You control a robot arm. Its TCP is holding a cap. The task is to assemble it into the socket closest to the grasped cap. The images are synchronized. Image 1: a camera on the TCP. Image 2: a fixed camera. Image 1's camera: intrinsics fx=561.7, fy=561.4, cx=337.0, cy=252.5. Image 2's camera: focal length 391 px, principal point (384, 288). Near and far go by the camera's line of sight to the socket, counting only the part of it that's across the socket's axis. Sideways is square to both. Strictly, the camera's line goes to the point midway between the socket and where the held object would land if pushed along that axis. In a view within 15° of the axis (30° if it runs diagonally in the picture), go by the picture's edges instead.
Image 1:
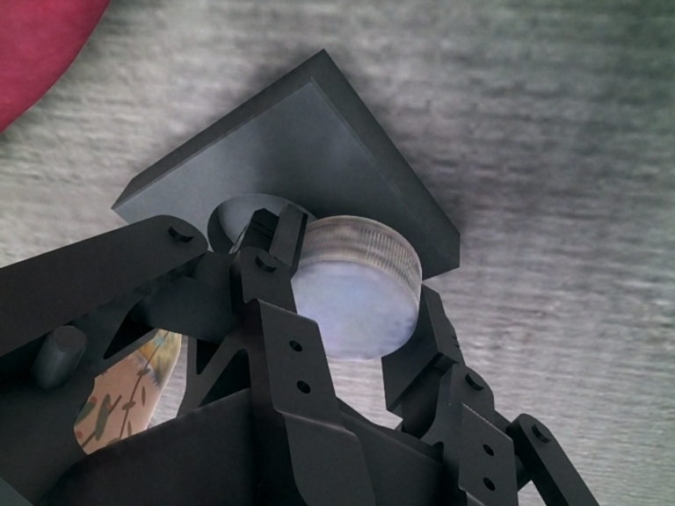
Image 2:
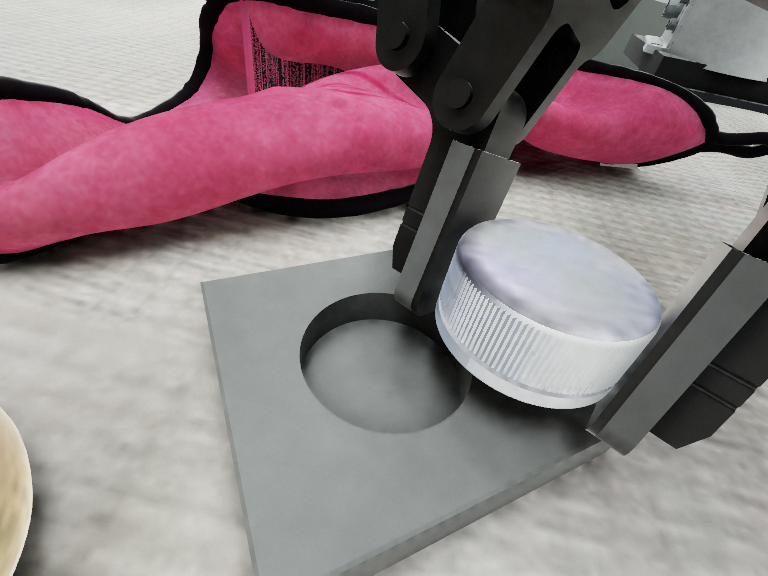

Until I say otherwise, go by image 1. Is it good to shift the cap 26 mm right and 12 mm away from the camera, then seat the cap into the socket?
Not yet. That move goes the wrong way. Tilt the cap's rear end 4 degrees away from the camera, pivoting on its leading end. Move the cap 26 mm left and 12 mm away from the camera. Then push it straight in.

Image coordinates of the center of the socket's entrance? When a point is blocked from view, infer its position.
(269, 245)

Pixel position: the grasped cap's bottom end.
(352, 270)

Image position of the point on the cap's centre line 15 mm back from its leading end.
(344, 307)

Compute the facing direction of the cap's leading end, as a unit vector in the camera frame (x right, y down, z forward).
[0.15, -0.64, 0.75]

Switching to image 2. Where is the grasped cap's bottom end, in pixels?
(522, 331)

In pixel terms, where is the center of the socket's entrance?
(387, 351)

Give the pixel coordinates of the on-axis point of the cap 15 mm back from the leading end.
(551, 278)

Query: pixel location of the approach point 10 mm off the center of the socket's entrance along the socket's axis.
(394, 323)

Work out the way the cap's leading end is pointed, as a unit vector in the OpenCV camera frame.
[-0.16, 0.77, 0.62]

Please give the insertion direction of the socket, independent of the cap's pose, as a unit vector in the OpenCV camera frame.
[-0.14, 0.73, 0.66]

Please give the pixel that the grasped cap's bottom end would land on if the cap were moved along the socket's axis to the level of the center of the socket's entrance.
(504, 364)

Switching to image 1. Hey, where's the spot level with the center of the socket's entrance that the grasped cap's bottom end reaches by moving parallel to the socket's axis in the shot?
(358, 242)
